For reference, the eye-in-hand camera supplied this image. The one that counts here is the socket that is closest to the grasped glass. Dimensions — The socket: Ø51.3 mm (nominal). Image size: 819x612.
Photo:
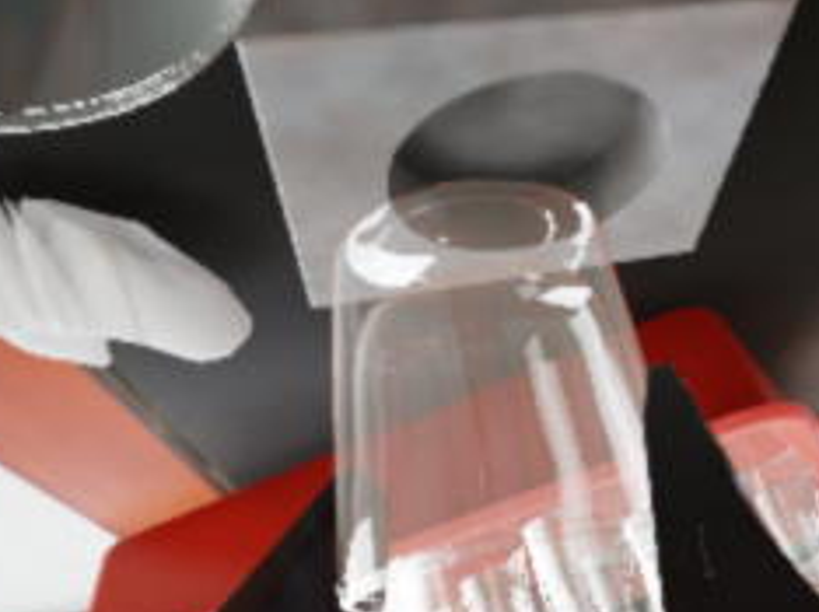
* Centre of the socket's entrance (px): (530, 172)
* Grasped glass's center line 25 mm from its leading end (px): (489, 370)
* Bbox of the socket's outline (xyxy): [388, 70, 667, 250]
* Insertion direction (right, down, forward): [-0.26, -0.86, 0.45]
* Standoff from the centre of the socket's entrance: 8 mm
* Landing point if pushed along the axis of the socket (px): (456, 202)

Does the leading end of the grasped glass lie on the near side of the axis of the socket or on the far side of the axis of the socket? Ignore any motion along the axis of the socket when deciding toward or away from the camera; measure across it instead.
Far side

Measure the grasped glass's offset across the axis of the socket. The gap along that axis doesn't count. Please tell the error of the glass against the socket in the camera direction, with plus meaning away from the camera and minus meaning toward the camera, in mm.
+4 mm

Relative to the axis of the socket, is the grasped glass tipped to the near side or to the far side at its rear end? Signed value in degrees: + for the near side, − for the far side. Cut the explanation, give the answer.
-5.1

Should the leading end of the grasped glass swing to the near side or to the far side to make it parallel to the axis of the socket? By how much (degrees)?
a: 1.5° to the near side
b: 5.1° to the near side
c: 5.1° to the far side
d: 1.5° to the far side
c

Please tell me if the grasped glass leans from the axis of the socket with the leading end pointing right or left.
Right

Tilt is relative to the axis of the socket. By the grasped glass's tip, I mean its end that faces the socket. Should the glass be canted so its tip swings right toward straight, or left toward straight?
Left
